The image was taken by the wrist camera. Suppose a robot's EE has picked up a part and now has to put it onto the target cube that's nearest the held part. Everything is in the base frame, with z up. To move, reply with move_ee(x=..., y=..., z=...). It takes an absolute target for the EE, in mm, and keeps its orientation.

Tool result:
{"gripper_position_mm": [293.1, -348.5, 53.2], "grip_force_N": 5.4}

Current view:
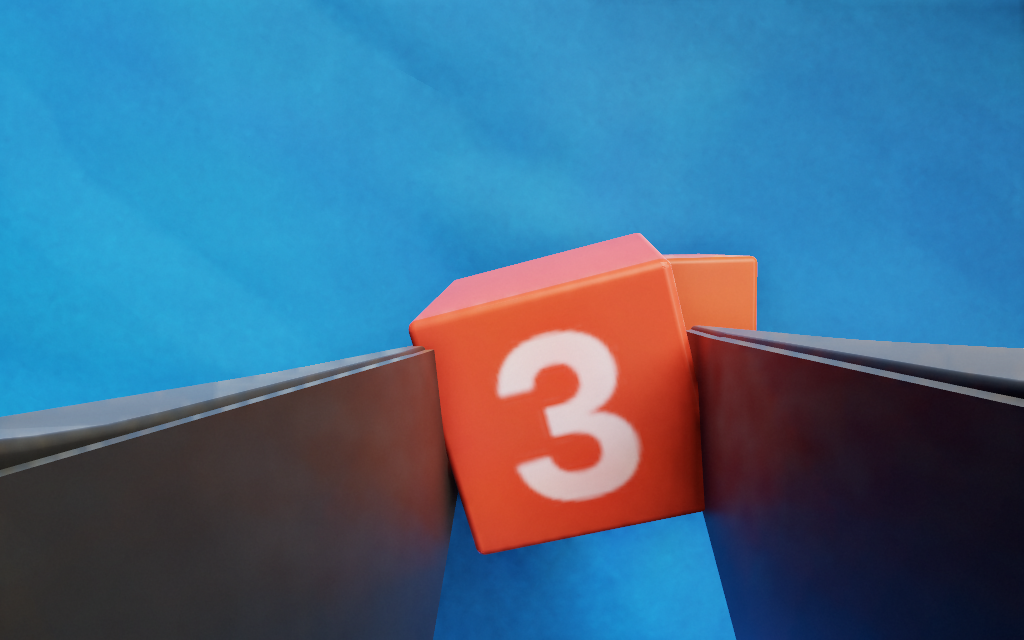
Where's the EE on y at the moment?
-348.5 mm

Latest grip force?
5.4 N

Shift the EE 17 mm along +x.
move_ee(x=310.1, y=-348.5, z=53.2)
